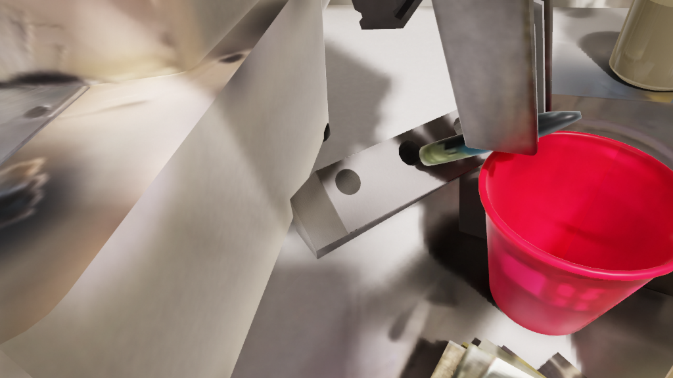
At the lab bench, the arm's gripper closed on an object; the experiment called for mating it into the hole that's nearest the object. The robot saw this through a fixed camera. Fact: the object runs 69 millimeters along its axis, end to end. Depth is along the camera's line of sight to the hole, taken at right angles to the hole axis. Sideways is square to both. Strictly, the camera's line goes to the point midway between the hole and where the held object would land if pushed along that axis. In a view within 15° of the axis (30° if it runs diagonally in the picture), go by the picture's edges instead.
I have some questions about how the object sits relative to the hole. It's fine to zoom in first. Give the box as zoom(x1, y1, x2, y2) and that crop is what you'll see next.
zoom(390, 90, 500, 200)
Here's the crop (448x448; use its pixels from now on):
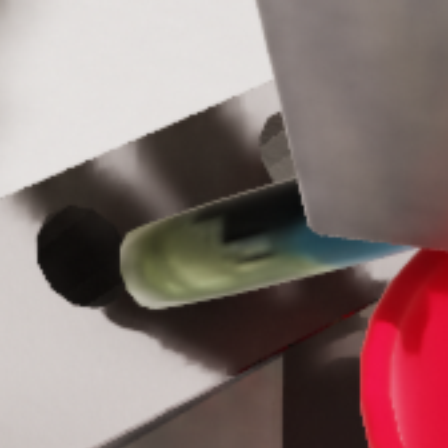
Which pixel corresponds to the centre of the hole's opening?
[83, 256]
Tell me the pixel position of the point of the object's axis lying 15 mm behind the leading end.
[249, 240]
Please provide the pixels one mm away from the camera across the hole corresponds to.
6.9
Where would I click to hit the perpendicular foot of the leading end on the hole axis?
[118, 231]
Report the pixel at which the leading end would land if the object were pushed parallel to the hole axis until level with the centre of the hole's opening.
[110, 292]
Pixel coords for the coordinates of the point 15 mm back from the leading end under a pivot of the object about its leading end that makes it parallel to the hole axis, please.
[217, 220]
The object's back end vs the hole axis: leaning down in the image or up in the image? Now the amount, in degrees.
15 deg down
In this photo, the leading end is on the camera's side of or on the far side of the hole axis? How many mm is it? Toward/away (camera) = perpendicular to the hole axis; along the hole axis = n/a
0 mm
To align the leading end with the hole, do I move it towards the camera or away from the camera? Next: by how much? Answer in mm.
0 mm
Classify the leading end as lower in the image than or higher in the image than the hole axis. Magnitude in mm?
5 mm lower
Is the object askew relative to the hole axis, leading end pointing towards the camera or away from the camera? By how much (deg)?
10 deg towards
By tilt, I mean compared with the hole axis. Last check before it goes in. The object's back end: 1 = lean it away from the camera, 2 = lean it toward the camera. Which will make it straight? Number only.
2
